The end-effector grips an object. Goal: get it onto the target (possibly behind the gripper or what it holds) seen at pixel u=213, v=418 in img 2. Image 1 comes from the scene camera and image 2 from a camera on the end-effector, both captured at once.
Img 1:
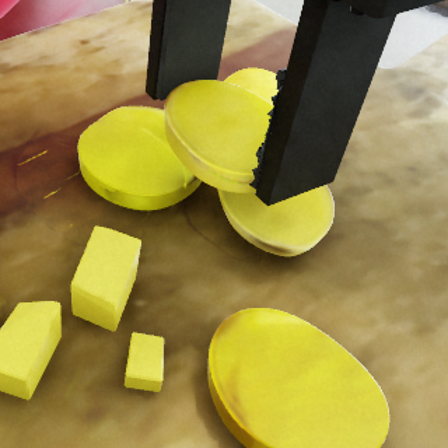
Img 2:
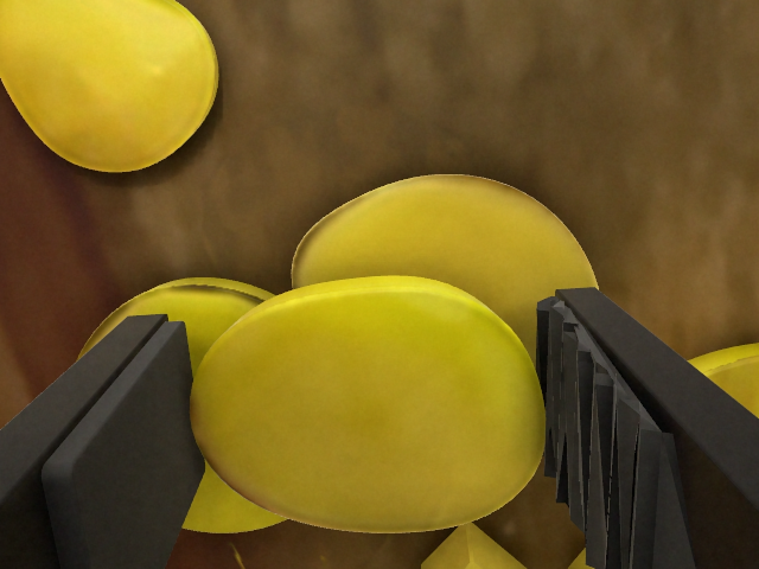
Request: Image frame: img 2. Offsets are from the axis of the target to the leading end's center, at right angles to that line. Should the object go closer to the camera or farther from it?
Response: Farther

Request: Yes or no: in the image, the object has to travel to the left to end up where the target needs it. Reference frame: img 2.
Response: Yes

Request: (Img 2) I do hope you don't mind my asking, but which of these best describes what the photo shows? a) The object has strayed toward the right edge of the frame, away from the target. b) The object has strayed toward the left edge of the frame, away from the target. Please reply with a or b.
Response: a
